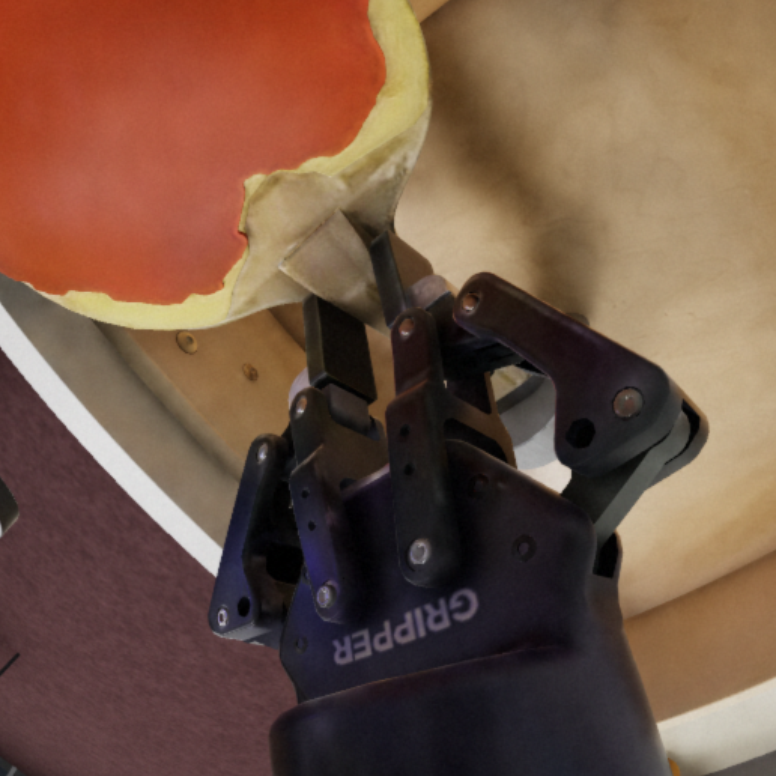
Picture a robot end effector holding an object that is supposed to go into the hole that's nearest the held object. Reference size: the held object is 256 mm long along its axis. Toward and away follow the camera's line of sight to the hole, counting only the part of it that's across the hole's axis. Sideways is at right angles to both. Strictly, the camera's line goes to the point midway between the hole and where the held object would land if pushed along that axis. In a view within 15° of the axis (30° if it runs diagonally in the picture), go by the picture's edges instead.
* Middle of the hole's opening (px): (505, 378)
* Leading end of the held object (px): (503, 371)
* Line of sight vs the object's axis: 44°
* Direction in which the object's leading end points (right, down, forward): [0.65, 0.48, 0.60]
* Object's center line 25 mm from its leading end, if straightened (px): (466, 343)
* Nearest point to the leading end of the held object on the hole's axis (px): (498, 373)
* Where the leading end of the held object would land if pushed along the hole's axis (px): (510, 376)

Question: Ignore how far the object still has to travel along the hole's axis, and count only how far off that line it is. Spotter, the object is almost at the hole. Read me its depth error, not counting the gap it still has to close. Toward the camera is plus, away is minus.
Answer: +1.6 mm

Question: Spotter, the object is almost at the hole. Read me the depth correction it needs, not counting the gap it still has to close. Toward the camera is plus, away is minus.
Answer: -1.6 mm

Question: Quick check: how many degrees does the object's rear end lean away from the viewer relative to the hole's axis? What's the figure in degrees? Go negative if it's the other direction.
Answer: 1

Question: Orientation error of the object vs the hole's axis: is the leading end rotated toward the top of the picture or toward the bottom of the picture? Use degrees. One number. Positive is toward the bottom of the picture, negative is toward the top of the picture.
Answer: 1
